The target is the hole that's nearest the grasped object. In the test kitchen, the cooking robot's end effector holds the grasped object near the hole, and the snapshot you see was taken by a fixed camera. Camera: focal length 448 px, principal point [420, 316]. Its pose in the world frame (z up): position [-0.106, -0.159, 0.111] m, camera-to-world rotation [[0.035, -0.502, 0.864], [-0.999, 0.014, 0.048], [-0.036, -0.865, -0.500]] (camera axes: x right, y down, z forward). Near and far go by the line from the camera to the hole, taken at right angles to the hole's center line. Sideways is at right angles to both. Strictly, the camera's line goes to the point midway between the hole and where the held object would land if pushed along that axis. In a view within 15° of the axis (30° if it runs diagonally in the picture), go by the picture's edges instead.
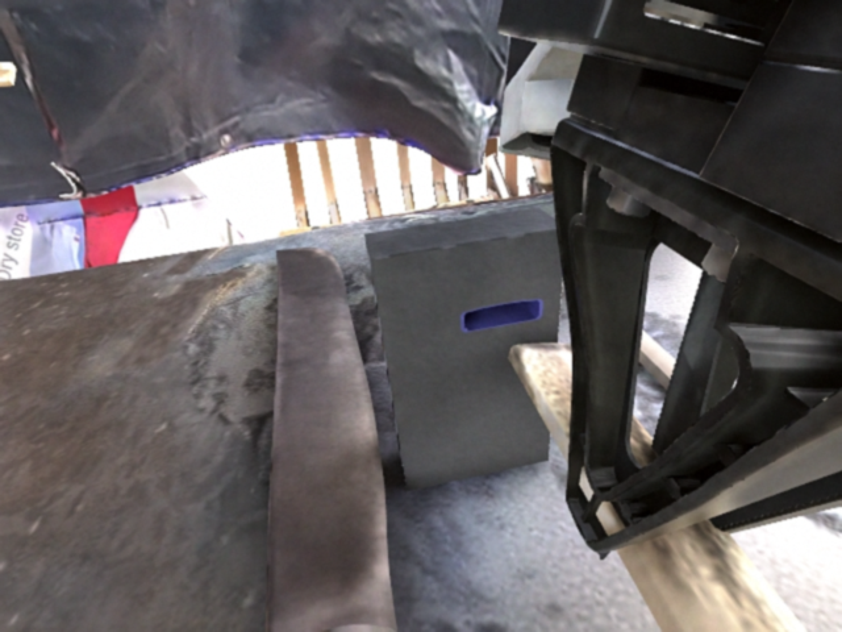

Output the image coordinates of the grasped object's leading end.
[543, 351]
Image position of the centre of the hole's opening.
[502, 314]
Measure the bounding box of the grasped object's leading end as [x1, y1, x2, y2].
[508, 343, 576, 359]
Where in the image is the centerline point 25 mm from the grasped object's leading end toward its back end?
[583, 409]
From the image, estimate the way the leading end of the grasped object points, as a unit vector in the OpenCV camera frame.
[-0.18, -0.53, 0.83]
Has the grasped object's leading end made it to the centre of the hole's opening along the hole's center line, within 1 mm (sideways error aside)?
No
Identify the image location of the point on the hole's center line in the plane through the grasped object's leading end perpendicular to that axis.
[508, 323]
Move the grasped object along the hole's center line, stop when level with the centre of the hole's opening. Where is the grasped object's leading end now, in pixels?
[536, 342]
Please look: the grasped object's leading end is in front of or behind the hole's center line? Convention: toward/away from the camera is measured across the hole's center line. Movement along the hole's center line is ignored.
Behind
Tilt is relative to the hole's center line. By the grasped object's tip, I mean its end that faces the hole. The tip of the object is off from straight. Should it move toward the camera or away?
away
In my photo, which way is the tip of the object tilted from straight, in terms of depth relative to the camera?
Toward the camera
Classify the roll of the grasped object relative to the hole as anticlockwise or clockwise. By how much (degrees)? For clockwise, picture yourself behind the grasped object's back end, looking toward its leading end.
12° clockwise
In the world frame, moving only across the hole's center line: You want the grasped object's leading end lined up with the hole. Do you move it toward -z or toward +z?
+z
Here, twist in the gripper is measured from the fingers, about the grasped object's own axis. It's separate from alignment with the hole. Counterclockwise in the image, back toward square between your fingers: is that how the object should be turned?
No
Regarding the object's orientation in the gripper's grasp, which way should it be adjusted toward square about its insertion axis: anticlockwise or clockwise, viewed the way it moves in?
Clockwise
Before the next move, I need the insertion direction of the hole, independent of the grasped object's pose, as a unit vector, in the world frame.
[0.98, 0.22, 0.00]
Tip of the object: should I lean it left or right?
Left.
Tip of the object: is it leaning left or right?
Right.
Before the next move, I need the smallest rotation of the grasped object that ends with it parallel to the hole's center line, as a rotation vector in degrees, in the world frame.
[-1, 3, 0]
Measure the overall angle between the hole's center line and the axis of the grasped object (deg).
3
